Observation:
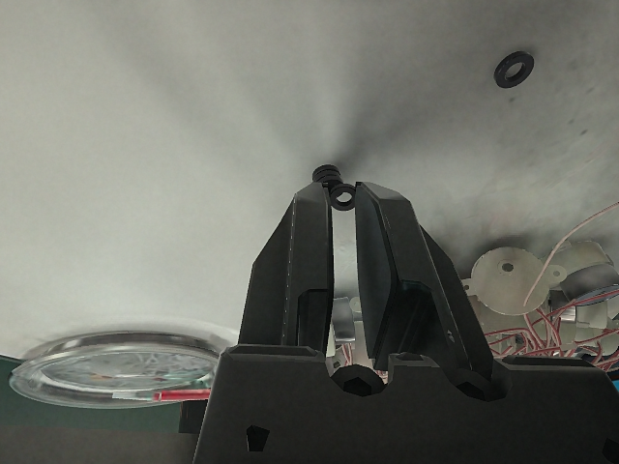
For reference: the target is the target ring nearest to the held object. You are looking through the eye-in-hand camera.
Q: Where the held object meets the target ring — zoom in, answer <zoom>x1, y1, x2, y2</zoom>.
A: <zoom>300, 150, 400, 250</zoom>
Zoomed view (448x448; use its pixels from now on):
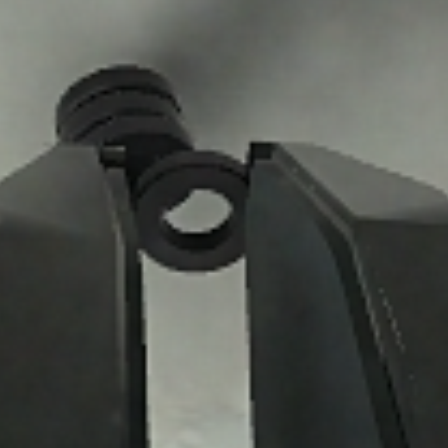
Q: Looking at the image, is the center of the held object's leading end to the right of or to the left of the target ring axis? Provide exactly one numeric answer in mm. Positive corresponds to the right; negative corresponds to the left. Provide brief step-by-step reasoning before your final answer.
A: Leading end at [196, 203], target ring at [137, 181]
Gap along the axis ≈ 3.0 mm
Pushed straight on, it lands at [188, 172]
Its miss has a component of 52.4 px to the right
Scale that way ≈ 13.91 px/mm
Offset = 52.4 / 13.91 = 3.8 mm
So: 3.8
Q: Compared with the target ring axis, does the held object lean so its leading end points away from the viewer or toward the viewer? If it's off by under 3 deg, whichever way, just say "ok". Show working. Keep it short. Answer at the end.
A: Leading end at [196, 203]
10 mm back along its center line: [202, 289]
If it were straight, that would be at [222, 313]
The difference has a component of 23.4 px toward the viewer
At about 9.02 px/mm, that's 23.4 / 9.02 = 2.6 mm
Its rear end leans asin(2.6 / 10) = 15° that way, so its leading end points away from the viewer
So: away
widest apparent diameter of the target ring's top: 130 px
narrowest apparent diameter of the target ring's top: 88 px
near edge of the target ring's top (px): [126, 136]
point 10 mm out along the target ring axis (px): [159, 288]
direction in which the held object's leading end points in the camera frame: [0.03, -0.65, 0.76]
